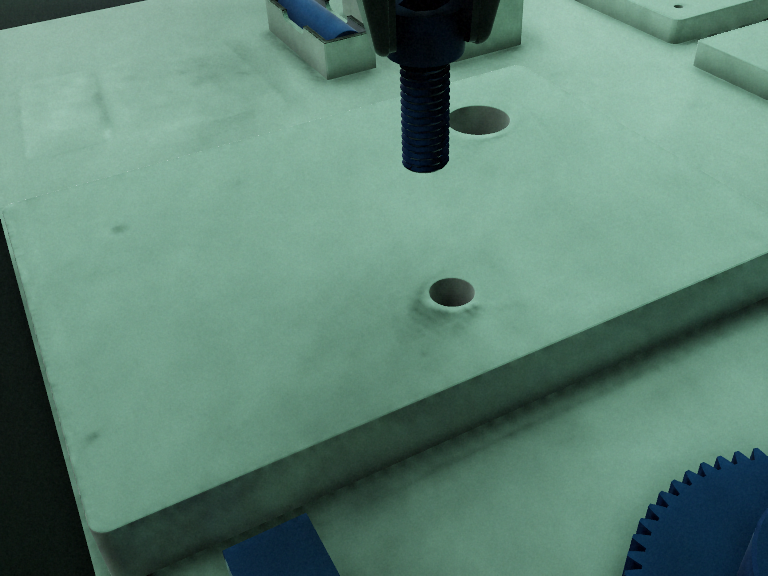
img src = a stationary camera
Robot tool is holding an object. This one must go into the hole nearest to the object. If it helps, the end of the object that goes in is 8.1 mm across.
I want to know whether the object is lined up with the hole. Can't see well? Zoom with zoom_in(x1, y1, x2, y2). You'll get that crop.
zoom_in(240, 0, 640, 400)
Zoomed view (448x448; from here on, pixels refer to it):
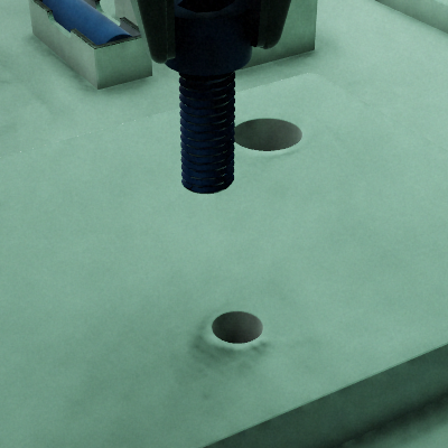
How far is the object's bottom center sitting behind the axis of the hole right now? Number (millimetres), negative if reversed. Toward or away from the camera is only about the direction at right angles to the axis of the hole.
-1.6
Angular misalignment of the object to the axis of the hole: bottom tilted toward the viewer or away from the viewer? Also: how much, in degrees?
away, 1°
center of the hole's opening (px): (237, 326)
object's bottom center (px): (207, 181)
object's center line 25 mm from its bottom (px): (206, 23)
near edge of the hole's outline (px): (237, 342)
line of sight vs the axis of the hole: 51°
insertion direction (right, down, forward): [0.05, 0.78, 0.63]
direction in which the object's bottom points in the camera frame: [0.04, 0.77, 0.63]
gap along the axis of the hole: 30.2 mm
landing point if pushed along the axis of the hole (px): (210, 332)
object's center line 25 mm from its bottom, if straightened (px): (205, 22)
